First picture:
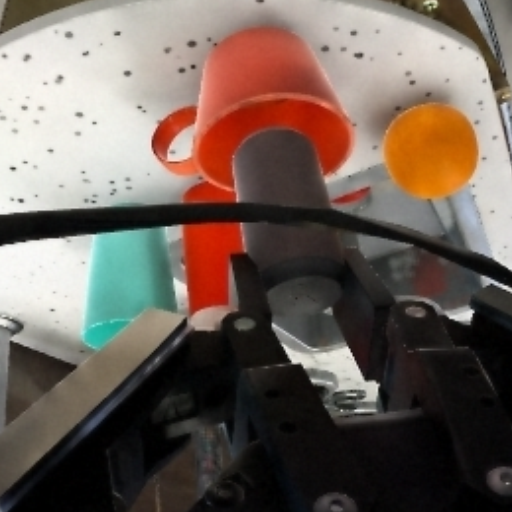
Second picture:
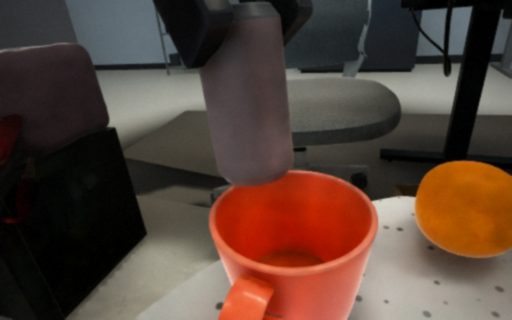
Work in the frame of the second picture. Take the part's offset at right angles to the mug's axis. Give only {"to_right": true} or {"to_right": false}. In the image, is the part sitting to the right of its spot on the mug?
{"to_right": false}
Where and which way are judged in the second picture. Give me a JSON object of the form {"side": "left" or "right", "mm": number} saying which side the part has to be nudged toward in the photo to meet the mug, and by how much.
{"side": "right", "mm": 11.3}
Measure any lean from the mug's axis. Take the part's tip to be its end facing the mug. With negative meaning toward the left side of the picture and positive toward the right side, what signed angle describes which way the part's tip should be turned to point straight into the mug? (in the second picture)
-3.2°
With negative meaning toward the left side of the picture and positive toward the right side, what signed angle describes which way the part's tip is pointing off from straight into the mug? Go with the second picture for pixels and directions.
+3.2°
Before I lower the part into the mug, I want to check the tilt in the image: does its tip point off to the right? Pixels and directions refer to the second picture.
Yes
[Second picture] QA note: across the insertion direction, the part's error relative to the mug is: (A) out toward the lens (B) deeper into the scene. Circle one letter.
B
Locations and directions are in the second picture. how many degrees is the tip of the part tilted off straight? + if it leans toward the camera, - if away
+4.8°
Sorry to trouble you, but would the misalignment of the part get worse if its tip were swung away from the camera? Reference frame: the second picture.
No
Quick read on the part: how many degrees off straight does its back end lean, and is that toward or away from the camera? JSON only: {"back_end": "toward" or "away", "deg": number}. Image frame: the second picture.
{"back_end": "away", "deg": 4.8}
